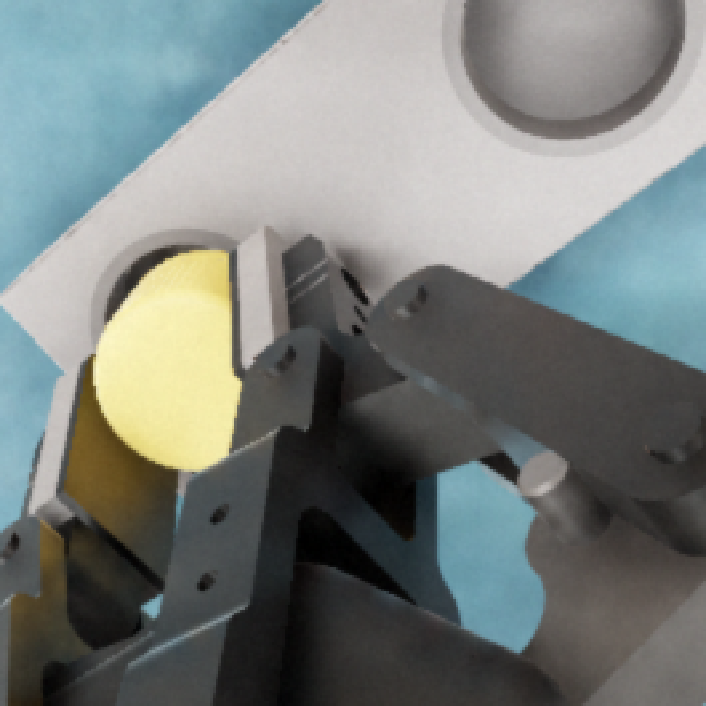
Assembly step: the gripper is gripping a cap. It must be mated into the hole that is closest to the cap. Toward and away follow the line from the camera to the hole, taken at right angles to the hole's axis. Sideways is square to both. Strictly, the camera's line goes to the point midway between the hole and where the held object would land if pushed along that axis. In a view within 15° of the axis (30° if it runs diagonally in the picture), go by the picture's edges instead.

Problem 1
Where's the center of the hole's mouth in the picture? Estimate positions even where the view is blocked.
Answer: [194, 333]
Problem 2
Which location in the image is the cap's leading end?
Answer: [212, 340]
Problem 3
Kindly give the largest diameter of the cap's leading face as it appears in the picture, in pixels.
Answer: 184
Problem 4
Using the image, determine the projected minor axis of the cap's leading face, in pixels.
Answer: 171
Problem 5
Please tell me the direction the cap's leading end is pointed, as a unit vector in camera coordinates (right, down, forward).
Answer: [0.17, -0.36, 0.92]
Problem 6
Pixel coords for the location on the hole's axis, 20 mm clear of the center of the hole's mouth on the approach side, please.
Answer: [163, 384]
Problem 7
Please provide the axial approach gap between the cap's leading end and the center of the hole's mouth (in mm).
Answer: 3
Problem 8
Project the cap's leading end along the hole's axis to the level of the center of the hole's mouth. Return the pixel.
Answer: [216, 333]
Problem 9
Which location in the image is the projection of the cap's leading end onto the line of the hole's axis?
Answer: [190, 340]
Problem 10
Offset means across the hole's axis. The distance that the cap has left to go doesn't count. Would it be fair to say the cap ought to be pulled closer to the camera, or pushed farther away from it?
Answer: pushed
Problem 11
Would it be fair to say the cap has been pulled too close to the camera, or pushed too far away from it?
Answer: pulled
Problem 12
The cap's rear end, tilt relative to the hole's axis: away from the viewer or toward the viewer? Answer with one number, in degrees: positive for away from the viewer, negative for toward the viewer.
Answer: -4.3
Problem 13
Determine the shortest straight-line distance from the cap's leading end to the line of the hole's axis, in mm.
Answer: 4
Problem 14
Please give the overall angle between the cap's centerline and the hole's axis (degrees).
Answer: 4.4
